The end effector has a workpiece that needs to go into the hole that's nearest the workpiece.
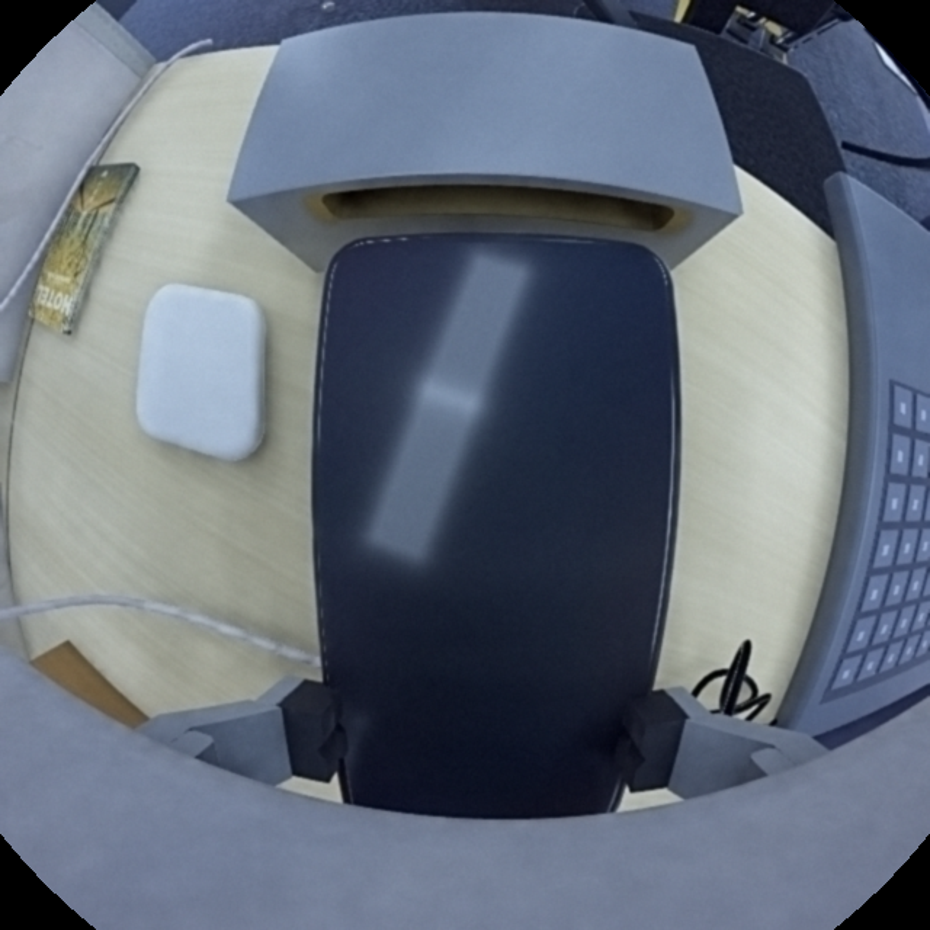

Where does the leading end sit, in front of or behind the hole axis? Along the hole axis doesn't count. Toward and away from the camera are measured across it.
behind
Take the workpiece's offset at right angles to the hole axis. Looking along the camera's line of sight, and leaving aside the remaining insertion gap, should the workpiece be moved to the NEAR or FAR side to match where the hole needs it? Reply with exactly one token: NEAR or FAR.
NEAR
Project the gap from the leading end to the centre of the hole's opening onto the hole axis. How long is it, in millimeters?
7.5 mm
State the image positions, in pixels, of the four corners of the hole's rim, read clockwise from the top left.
[316, 195], [680, 209], [658, 232], [336, 220]
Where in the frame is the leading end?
[499, 238]
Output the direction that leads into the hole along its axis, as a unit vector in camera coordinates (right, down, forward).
[0.04, -0.99, -0.10]
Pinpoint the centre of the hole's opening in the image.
[498, 200]
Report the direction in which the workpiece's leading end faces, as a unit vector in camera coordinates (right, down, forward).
[0.02, -1.00, -0.02]
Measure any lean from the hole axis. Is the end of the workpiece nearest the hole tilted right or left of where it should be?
left
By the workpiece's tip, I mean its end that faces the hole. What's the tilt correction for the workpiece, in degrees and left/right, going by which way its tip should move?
2° right
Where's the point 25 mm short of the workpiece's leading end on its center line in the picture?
[499, 350]
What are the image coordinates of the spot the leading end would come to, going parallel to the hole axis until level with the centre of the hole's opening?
[499, 208]
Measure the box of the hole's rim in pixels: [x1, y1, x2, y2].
[316, 195, 680, 232]
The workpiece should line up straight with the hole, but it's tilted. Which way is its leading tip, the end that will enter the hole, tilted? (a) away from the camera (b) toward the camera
a
